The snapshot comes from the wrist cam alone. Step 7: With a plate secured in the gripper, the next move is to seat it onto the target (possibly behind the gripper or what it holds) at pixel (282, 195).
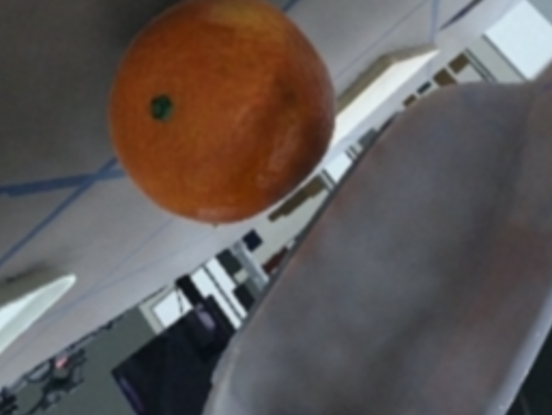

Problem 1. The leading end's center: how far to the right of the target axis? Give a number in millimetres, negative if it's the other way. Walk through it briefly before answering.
Leading end at (314, 238), target at (282, 195)
Gap along the axis ≈ 17.9 mm
Pushed straight on, it lands at (282, 195)
Its miss has a component of 0.7 px to the left
Scale that way ≈ 2.96 px/mm
Offset = 0.7 / 2.96 = 0.2 mm
Answer: -0.2
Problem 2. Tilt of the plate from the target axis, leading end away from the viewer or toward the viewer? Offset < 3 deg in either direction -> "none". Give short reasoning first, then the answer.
If it were straight, the plate would be seen about 92° from end-on
It's seen about 86° from end-on
Its back end leans 92 - 86 = 6° toward the viewer, so its leading end points away from the viewer
Answer: away
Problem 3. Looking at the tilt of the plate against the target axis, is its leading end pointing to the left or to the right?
left
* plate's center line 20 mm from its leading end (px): (364, 275)
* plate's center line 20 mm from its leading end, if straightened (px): (353, 288)
